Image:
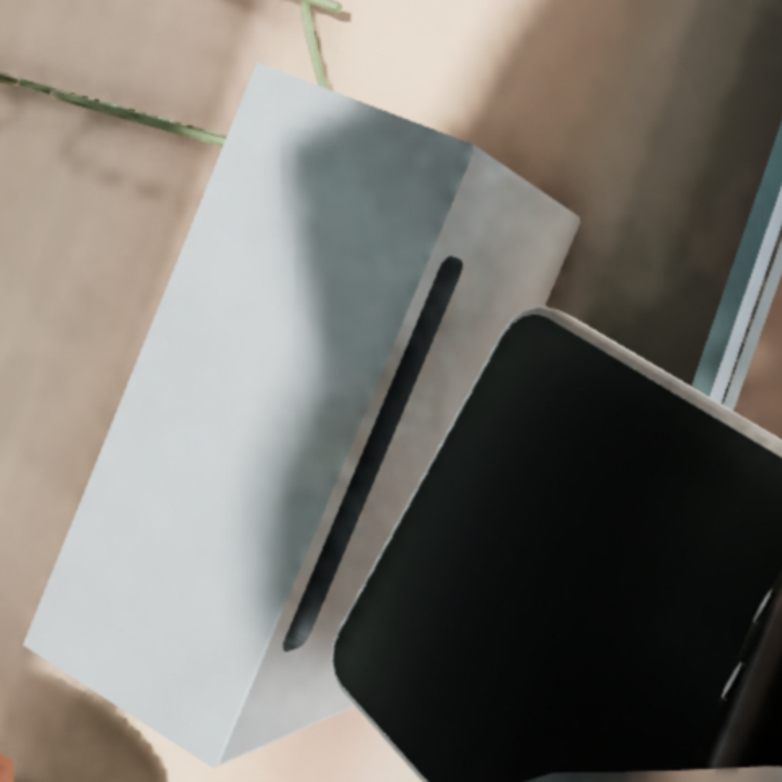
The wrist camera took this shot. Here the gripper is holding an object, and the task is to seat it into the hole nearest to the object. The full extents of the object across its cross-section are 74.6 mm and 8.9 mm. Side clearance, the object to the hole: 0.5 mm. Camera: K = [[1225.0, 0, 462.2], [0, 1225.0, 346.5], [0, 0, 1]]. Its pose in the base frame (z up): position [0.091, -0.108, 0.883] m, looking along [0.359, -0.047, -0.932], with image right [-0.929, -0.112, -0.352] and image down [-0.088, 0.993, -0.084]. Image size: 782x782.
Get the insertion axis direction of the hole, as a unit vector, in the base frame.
[0.95, -0.30, 0.00]

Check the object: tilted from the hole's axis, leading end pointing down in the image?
no

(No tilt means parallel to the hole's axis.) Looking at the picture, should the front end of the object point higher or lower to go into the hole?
lower

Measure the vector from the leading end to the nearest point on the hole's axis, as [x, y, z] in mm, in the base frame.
[0.0, 0.0, 0.1]

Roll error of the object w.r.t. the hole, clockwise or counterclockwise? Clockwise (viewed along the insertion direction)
clockwise

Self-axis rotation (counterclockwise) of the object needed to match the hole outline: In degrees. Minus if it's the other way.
2

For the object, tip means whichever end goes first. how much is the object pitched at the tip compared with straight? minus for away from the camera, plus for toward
-22°

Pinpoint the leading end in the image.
x=430, y=484

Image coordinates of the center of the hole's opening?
x=373, y=456

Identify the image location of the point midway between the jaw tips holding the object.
x=769, y=738

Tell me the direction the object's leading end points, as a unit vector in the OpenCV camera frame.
[-0.60, -0.40, 0.69]

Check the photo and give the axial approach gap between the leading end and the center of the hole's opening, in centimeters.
1.20 cm

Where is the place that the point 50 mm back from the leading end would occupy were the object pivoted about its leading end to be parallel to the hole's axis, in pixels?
x=696, y=618

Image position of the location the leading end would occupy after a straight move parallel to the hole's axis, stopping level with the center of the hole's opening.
x=373, y=456
